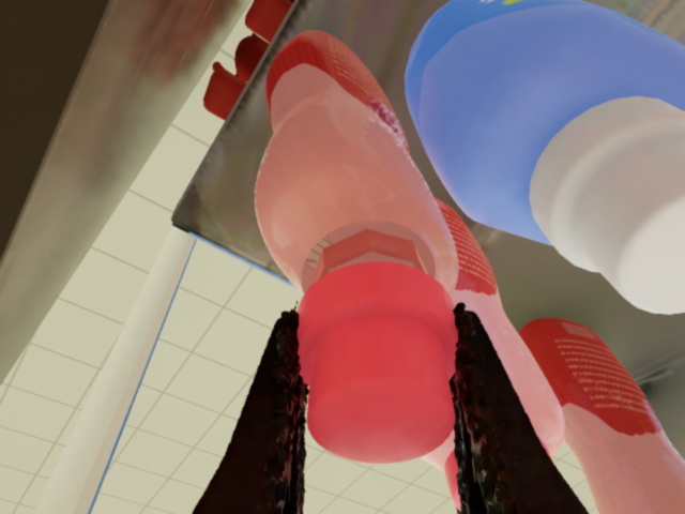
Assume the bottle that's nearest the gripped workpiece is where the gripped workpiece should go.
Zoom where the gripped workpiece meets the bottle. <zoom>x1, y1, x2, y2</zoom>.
<zoom>190, 150, 510, 470</zoom>
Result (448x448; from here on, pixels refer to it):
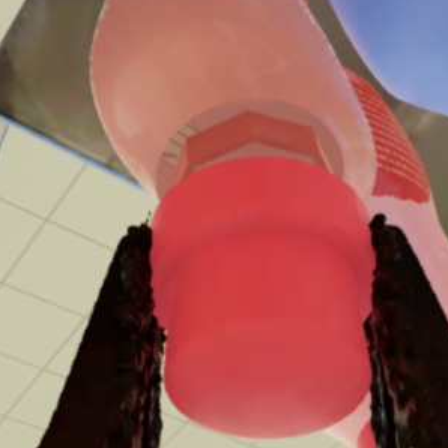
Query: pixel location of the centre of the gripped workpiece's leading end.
(259, 243)
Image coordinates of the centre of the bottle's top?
(255, 209)
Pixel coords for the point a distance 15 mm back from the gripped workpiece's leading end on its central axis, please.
(263, 317)
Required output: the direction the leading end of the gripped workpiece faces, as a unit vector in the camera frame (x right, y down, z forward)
[0.01, -0.61, 0.79]
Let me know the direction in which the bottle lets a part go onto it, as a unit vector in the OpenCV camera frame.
[-0.07, -0.55, 0.83]
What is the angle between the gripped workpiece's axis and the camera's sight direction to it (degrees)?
45
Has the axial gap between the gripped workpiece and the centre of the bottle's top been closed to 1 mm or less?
no
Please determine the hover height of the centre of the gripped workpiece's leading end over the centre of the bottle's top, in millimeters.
9
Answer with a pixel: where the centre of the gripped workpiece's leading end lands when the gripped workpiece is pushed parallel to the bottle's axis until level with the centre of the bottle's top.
(253, 209)
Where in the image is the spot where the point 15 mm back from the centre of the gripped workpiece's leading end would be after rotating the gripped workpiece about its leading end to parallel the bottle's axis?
(272, 312)
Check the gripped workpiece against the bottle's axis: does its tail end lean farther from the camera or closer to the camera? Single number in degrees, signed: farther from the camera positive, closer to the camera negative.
3
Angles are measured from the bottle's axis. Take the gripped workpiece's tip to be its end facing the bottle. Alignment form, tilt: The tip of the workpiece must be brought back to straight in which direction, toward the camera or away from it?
The tip must be brought back 3° away from the camera.
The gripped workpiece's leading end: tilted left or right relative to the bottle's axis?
right
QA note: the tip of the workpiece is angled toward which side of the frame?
Right
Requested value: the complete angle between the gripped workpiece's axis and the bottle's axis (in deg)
6
